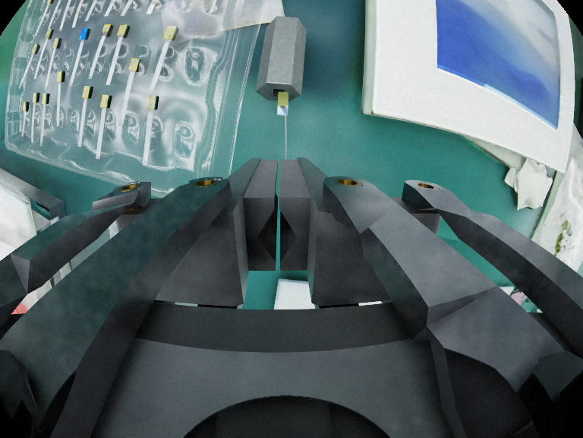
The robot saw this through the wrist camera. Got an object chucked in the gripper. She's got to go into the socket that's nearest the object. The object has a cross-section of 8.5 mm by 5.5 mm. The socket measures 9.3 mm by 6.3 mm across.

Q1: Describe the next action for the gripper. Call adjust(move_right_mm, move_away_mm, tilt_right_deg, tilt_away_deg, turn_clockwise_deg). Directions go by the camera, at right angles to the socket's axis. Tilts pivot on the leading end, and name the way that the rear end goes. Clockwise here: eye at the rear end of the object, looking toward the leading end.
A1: adjust(-2.8, -1.4, -3, 20, 1)
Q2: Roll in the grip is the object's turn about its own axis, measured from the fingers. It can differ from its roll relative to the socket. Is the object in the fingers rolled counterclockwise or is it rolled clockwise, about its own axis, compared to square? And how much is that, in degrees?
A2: Unclear from this view: somewhere between 8° clockwise and 22° counterclockwise. I'd look again from closer, or from another side.
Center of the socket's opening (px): [278, 93]
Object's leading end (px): [283, 96]
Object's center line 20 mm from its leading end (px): [282, 123]
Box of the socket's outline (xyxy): [272, 88, 284, 97]
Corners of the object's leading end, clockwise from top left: [278, 91], [288, 91], [287, 102], [278, 101]
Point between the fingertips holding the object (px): [279, 182]
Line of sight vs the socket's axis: 62°
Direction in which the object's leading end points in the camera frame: [0.00, -0.96, 0.30]
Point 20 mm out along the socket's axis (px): [274, 125]
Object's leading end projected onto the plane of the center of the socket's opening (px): [283, 94]
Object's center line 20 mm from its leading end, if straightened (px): [279, 129]
